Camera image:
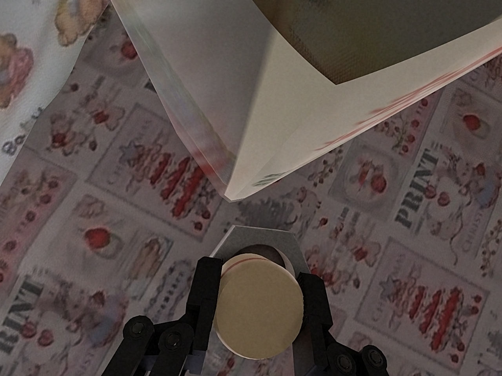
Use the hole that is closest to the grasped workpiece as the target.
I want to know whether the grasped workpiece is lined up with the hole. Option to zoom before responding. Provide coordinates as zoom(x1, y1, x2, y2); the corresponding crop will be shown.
zoom(150, 190, 330, 370)
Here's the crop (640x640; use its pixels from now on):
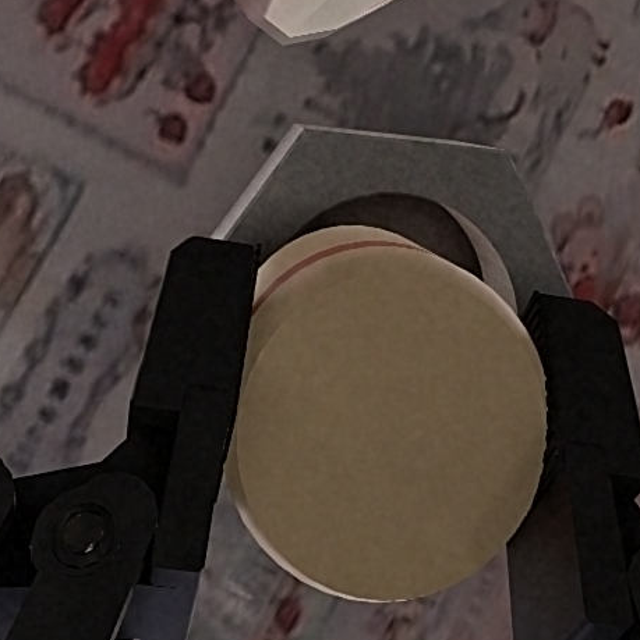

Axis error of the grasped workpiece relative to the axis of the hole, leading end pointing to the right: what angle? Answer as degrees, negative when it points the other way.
-1

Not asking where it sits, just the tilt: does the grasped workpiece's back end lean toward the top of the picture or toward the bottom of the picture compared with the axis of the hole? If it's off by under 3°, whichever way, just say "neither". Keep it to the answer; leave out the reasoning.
neither

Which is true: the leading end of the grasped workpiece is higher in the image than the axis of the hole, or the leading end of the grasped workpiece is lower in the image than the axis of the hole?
lower

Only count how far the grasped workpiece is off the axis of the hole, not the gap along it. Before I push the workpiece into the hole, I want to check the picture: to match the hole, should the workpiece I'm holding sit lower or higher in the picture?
higher
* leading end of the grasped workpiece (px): [350, 351]
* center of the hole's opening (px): [389, 325]
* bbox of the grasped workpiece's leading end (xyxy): [226, 225, 471, 481]
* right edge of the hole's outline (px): [518, 322]
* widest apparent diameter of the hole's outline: 271 px
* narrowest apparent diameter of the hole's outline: 259 px
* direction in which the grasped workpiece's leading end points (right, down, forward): [-0.13, 0.13, 0.98]

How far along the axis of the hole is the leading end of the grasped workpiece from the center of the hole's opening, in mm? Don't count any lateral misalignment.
Hard to tell from nearly end-on: about 0 to 14 mm. A side view would settle it.
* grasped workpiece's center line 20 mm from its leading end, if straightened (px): [369, 401]
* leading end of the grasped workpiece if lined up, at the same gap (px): [396, 337]
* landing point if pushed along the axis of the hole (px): [346, 338]
